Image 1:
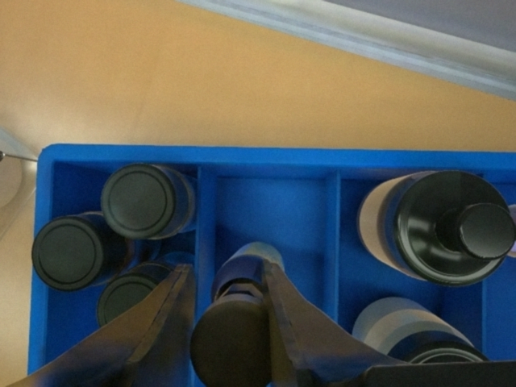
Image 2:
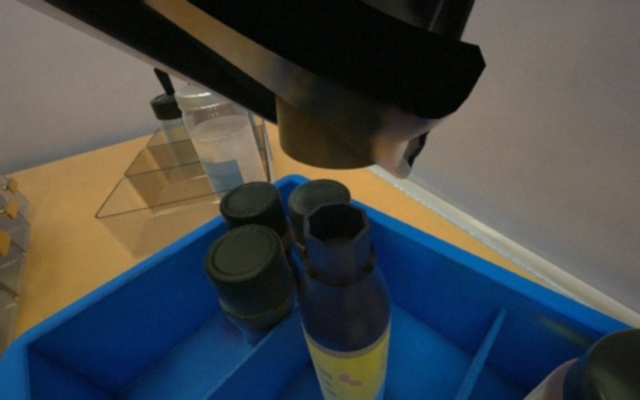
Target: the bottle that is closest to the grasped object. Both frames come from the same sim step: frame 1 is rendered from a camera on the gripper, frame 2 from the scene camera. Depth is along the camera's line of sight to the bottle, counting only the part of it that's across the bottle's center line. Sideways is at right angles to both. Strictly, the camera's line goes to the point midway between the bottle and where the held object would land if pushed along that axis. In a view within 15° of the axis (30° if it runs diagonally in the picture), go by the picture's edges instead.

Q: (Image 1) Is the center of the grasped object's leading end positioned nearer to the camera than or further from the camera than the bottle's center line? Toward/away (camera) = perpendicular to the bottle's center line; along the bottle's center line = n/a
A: nearer

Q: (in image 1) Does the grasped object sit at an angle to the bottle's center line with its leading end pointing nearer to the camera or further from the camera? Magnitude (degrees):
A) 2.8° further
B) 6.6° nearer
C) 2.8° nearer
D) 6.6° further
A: D

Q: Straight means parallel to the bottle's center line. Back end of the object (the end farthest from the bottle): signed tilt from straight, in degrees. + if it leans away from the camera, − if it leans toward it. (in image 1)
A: -6.6°

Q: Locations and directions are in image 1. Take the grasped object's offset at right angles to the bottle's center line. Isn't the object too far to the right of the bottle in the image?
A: Yes

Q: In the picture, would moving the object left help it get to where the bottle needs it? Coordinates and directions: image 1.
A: Yes

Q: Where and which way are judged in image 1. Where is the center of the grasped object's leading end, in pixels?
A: [238, 335]

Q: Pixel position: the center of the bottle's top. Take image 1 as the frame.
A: [238, 315]

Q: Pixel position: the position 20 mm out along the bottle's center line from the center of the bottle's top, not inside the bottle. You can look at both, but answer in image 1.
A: [232, 330]

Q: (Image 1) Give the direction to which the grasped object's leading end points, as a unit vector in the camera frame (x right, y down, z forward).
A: [-0.03, 0.13, 0.99]

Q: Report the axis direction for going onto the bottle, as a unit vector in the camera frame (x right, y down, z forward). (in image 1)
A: [0.06, 0.04, 1.00]

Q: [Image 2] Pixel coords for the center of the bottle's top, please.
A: [335, 221]

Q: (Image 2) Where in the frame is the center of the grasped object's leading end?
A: [336, 141]

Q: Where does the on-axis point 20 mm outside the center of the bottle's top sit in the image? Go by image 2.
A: [329, 165]

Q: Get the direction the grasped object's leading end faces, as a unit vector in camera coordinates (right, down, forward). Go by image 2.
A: [-0.01, 0.80, 0.60]

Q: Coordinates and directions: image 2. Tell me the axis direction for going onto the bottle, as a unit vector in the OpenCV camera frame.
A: [0.11, 0.79, 0.61]

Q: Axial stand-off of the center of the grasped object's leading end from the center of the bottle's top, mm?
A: 27.0 mm

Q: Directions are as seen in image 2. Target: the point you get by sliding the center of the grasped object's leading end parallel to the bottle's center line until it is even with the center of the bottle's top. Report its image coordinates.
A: [343, 224]

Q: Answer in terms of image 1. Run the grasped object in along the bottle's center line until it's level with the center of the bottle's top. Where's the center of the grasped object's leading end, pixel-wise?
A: [245, 314]
